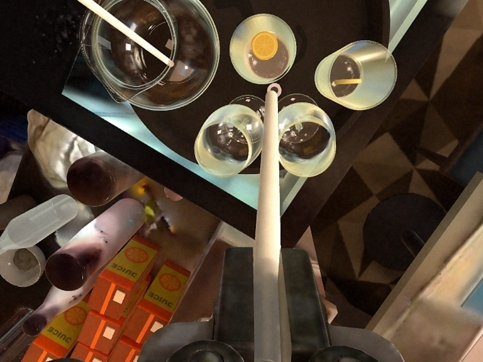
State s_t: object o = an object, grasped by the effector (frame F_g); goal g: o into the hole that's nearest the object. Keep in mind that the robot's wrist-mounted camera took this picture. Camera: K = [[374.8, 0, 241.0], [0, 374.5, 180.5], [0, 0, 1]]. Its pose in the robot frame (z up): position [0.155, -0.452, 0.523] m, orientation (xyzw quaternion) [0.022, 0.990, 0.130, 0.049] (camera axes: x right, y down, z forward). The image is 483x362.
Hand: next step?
Tilt the object's tail end 14° toward the top of the picture, pivoting on its leading end. Shift the object 1.5 mm toward the bottom of the picture. Then slide it straight in.
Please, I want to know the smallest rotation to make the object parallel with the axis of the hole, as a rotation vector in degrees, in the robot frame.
[14, 0, 0]
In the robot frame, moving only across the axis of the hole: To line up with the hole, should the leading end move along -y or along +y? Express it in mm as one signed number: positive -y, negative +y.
-1.6
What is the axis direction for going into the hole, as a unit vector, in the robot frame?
[0.00, 0.00, -1.00]
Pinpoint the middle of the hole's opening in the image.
(274, 90)
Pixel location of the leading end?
(271, 96)
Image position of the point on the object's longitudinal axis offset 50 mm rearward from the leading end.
(270, 122)
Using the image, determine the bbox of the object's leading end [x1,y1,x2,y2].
[265, 90, 277, 101]
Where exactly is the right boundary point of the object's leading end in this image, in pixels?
(277, 96)
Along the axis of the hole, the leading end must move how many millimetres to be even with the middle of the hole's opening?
Can't tell exactly from nearly end-on: roughly 167 to 215 mm. A look from the side would settle it.
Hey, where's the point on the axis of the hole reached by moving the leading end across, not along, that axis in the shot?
(272, 98)
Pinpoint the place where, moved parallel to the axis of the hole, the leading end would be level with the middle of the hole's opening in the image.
(273, 89)
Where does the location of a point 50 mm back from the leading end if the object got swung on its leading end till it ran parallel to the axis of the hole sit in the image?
(270, 100)
